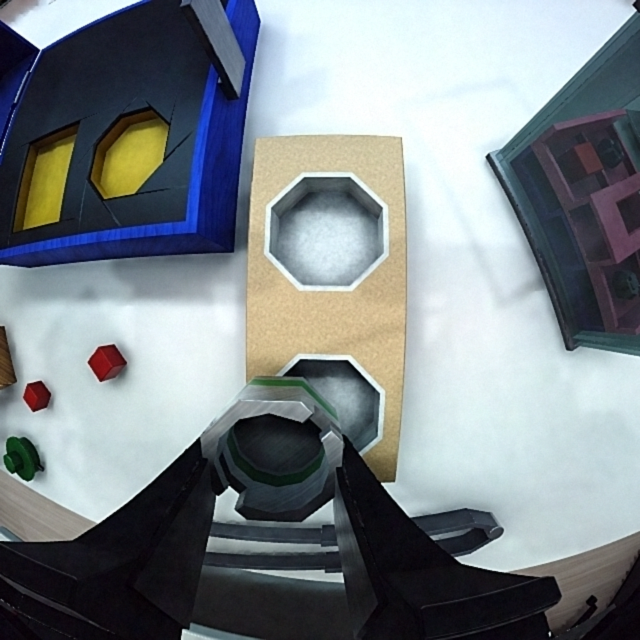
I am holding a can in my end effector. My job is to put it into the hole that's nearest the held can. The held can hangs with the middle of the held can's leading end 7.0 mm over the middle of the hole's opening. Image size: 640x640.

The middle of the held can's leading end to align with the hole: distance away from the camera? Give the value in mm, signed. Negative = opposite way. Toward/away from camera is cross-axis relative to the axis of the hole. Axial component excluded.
-9
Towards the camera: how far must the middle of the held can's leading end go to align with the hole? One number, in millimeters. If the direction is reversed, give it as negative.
+9
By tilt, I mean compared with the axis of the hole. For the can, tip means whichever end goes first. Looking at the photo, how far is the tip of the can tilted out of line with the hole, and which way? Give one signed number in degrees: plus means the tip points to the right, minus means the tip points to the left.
-5°
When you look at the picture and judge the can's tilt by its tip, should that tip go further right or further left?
The tip should go further right.
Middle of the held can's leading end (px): (279,429)
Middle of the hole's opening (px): (323,414)
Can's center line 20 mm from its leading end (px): (274,452)
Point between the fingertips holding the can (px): (276,444)
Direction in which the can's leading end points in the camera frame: [-0.03, -0.05, 1.00]
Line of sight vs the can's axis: 23°
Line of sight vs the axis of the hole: 19°
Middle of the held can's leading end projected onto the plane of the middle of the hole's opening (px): (282,423)
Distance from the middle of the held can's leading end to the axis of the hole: 16 mm
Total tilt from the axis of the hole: 5°
